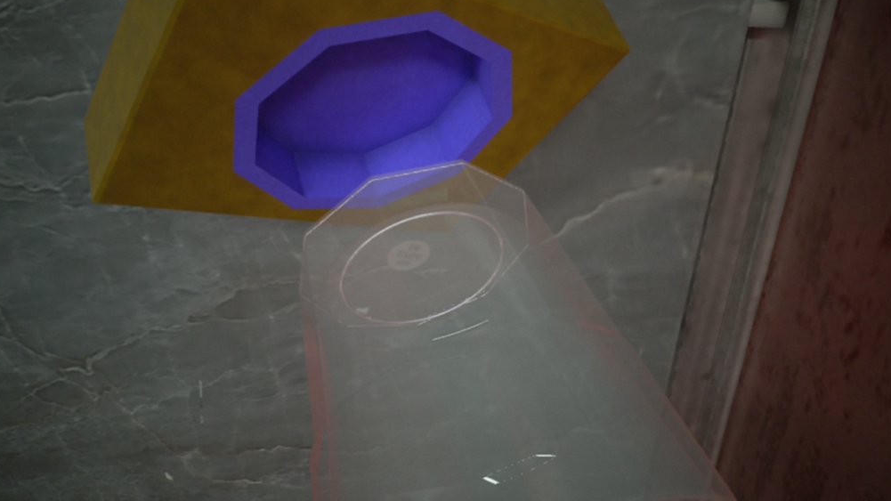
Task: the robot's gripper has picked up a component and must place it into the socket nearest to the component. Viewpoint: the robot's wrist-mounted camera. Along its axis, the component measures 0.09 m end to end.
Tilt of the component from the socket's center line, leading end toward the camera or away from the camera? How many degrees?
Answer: Away, 11°

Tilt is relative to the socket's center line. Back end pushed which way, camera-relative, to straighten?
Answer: Away from the camera.

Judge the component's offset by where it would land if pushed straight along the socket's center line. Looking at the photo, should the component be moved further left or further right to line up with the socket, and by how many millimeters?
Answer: Further right, 1 mm

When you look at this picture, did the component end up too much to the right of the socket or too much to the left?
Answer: left

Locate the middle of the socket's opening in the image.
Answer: (378, 126)

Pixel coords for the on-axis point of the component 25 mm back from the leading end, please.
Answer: (443, 324)

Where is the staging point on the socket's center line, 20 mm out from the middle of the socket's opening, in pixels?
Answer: (397, 182)

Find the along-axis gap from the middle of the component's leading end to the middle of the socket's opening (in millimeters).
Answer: 39 mm

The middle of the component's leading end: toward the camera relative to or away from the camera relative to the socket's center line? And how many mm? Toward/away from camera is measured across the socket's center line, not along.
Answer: Away, 4 mm

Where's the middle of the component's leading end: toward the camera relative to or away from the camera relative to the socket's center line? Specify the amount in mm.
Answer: Away, 4 mm

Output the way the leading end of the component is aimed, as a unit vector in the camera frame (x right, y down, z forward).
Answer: [-0.29, -0.73, 0.62]
